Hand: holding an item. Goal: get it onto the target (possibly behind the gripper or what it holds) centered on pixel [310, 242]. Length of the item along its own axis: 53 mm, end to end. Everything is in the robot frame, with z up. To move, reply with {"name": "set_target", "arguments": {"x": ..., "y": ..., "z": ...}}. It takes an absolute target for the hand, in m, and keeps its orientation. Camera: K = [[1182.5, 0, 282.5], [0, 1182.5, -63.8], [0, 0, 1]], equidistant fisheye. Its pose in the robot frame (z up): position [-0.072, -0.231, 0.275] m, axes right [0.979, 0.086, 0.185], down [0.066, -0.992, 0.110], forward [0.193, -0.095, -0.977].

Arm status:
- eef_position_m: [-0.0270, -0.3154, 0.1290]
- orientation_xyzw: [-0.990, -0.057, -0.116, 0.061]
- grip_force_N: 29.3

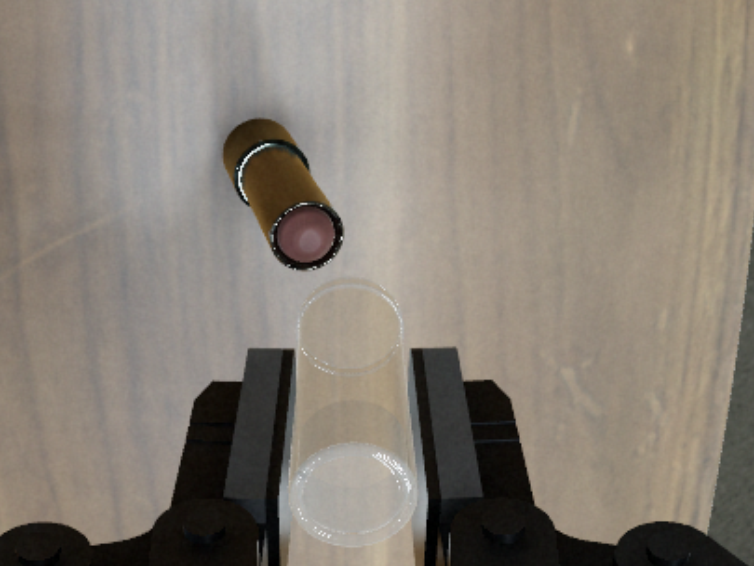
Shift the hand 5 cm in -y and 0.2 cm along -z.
{"name": "set_target", "arguments": {"x": -0.0270, "y": -0.3654, "z": 0.1270}}
